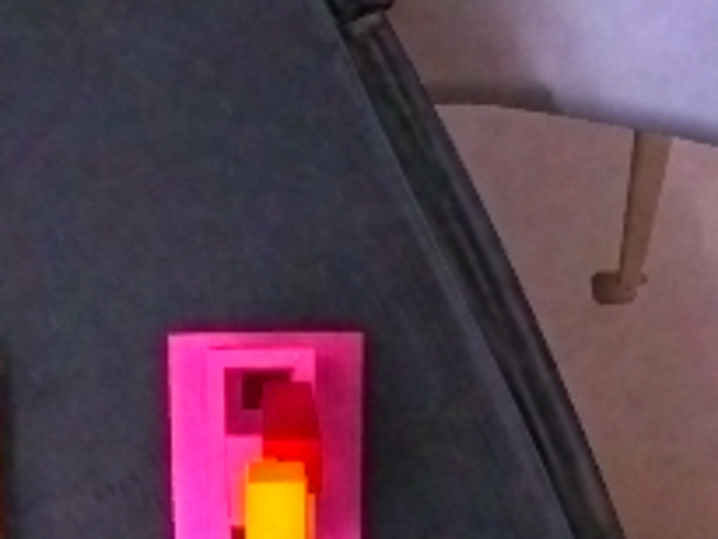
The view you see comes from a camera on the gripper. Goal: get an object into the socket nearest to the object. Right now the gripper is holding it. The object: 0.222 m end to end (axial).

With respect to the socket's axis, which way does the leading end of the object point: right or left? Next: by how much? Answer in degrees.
Left, 1 deg
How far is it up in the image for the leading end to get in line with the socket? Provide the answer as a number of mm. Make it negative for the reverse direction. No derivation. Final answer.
0.9
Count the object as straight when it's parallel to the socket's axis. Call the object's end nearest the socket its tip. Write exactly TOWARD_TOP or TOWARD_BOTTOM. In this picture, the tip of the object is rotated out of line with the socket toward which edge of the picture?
TOWARD_TOP
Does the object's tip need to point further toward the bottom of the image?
Yes
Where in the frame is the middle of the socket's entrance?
(260, 402)
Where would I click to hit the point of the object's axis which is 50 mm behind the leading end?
(290, 455)
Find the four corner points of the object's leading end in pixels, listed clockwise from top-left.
(262, 382), (311, 382), (310, 428), (263, 428)
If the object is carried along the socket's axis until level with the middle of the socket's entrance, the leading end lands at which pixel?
(286, 404)
